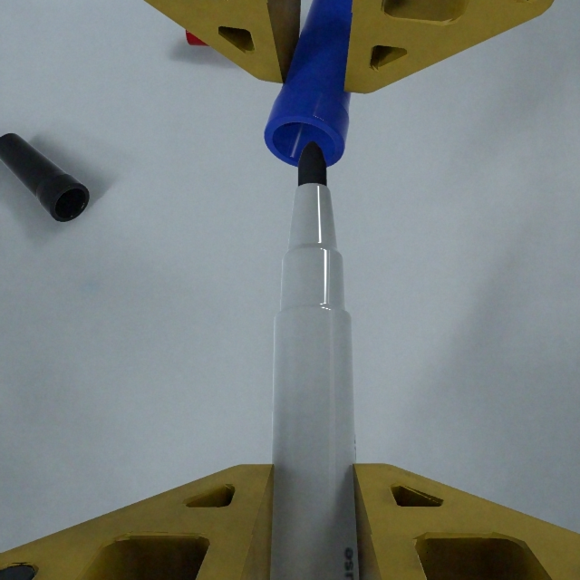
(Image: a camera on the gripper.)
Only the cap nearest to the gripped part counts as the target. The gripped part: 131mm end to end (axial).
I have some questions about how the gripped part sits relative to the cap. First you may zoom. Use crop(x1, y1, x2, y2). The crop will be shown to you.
crop(160, 40, 420, 300)
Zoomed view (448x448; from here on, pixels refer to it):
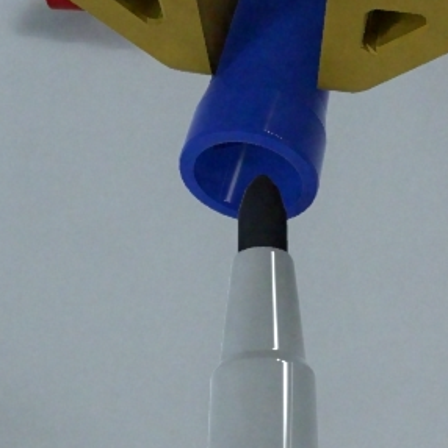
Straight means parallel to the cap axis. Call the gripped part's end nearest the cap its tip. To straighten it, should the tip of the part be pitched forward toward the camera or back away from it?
The tip should be pitched back away from the camera.
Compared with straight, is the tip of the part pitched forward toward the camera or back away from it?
The tip is pitched forward toward the camera.
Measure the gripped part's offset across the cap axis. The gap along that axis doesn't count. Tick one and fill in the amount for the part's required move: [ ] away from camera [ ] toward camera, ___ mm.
Away from camera, 5 mm
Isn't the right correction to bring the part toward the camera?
No
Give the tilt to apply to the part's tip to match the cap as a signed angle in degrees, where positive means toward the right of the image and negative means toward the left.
+12°
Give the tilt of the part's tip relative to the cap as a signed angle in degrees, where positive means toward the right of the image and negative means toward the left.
-12°
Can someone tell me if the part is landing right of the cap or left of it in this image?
It's landing right of it.
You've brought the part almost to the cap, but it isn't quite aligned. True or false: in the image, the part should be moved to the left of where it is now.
True
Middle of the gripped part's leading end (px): (262, 176)
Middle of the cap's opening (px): (247, 180)
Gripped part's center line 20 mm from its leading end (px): (263, 377)
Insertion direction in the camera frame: [0.21, -0.88, 0.43]
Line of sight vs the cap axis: 53°
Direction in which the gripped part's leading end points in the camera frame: [0.01, -0.95, 0.32]
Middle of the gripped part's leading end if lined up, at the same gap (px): (241, 202)
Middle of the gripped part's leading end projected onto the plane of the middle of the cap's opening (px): (267, 154)
